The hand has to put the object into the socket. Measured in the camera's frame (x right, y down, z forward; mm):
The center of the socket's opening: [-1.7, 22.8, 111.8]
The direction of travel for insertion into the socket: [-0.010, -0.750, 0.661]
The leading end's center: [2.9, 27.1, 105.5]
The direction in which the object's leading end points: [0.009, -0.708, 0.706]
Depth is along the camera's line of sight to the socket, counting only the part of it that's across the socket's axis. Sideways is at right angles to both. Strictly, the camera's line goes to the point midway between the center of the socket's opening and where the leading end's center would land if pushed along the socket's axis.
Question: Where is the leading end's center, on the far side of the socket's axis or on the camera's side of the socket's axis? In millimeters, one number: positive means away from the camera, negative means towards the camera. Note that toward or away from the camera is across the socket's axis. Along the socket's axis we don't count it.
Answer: -1.8
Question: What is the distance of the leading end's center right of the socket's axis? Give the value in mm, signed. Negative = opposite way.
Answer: 4.6
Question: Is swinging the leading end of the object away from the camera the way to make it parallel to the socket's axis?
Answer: No
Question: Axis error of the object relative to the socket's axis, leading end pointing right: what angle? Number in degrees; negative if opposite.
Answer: 1
